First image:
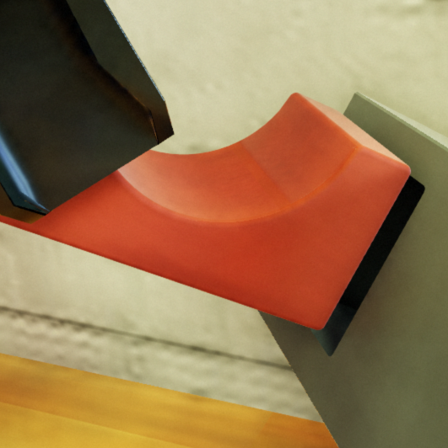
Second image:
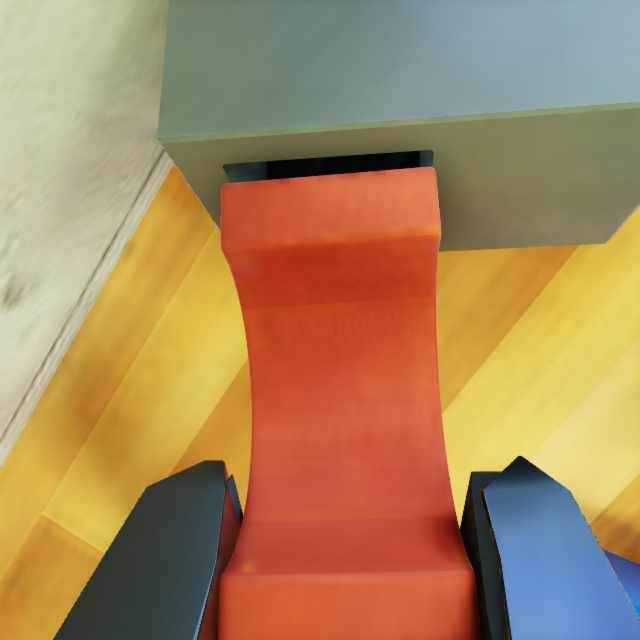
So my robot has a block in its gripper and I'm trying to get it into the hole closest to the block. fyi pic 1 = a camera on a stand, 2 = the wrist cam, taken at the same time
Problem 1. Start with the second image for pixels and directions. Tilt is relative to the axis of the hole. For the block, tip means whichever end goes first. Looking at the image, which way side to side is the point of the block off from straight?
Left

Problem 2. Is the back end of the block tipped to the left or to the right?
right

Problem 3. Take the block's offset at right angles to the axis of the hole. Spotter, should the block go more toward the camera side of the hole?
No
